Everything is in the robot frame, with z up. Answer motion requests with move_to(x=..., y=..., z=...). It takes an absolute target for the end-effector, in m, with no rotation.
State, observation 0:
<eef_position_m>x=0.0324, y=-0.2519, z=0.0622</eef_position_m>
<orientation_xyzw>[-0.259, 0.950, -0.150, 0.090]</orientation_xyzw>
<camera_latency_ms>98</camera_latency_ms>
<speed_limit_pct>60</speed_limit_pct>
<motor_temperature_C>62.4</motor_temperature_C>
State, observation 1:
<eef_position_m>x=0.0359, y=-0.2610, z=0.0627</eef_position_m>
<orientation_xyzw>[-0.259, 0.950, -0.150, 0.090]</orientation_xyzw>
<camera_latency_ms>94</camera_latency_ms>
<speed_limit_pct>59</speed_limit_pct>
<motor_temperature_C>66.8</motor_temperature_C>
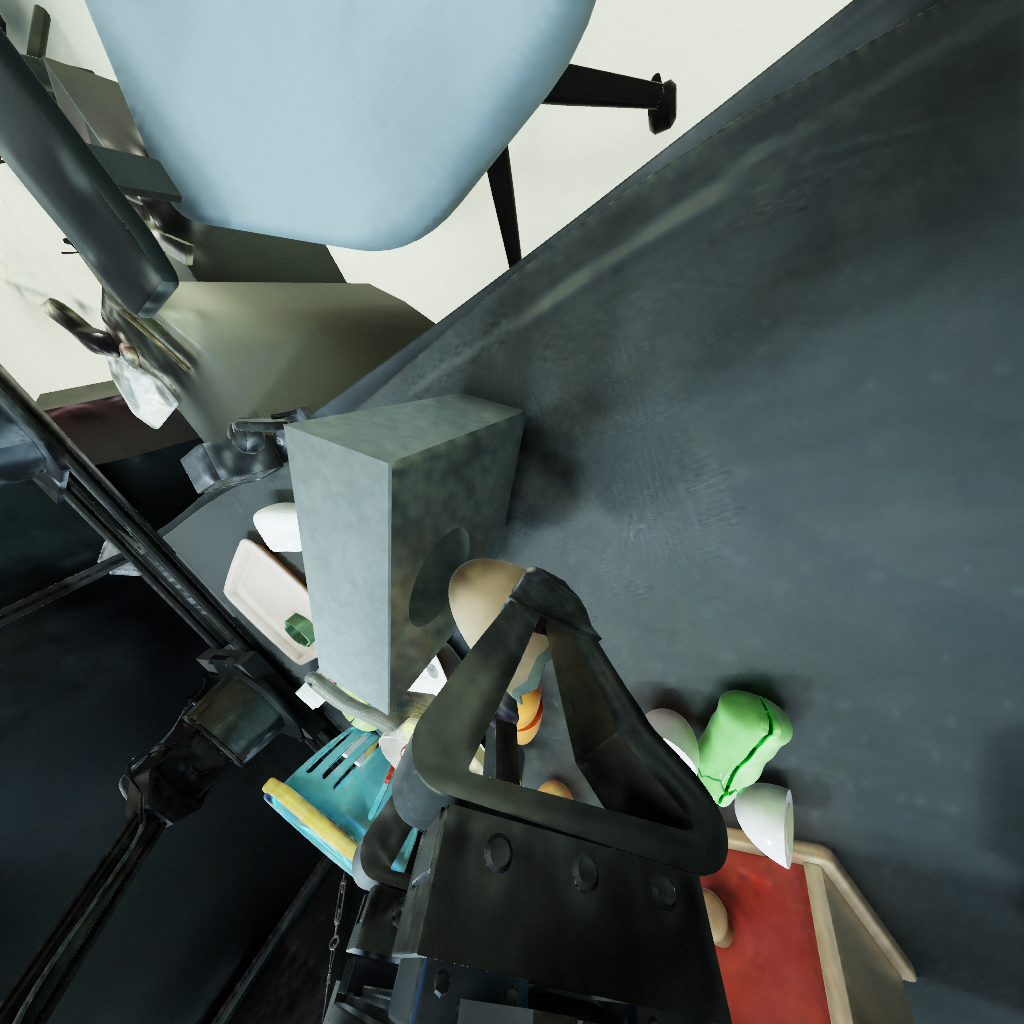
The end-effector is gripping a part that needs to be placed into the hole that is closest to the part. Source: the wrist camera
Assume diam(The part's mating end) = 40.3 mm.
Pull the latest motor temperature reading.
66.8 C

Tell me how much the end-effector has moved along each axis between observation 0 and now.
x=0.0035, y=-0.0091, z=0.0005
